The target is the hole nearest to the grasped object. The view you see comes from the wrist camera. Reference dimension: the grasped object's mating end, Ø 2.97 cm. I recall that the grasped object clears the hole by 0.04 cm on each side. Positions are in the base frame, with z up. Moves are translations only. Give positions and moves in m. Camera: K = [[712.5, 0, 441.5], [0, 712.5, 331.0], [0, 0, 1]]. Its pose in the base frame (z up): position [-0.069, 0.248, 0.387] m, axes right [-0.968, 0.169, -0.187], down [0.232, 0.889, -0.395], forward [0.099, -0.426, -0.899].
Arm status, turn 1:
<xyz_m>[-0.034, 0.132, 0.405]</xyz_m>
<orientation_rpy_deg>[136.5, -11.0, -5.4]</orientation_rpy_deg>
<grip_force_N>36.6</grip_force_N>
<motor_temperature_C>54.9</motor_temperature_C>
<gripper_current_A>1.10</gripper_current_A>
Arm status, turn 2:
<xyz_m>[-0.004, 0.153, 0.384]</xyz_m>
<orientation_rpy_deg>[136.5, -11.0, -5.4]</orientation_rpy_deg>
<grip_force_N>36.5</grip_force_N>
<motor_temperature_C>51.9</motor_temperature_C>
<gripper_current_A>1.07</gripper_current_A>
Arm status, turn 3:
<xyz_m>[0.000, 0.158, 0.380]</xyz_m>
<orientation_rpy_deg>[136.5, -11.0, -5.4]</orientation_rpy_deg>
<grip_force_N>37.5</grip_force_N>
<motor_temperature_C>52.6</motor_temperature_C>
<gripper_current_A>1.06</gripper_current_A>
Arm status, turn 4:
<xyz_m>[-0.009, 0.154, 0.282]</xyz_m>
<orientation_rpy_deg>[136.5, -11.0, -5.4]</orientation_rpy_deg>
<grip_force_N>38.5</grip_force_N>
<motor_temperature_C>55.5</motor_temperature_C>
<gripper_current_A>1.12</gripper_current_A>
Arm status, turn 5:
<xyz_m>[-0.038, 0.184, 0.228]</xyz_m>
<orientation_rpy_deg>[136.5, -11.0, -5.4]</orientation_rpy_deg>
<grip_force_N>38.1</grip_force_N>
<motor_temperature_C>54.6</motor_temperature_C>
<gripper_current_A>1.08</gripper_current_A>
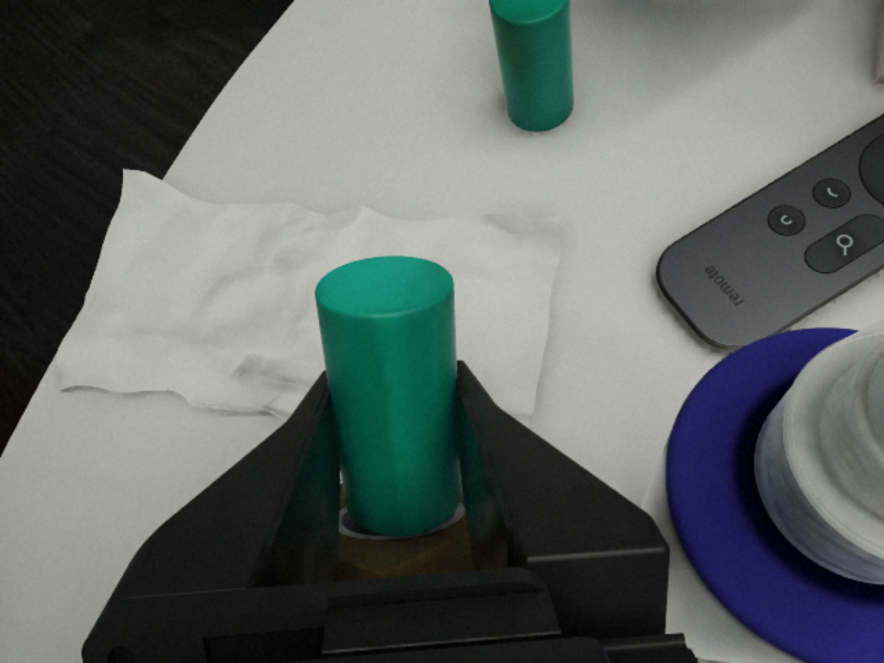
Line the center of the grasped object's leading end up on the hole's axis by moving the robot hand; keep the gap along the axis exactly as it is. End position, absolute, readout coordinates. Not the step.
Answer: [-0.035, 0.180, 0.222]
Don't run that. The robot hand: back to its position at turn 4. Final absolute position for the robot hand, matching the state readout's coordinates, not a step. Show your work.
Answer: Now at [-0.038, 0.184, 0.228]
Move by [0.029, -0.030, 0.054]
x: -0.038 + 0.029 = -0.009
y: 0.184 - 0.030 = 0.154
z: 0.228 + 0.054 = 0.282
So: [-0.009, 0.154, 0.282]
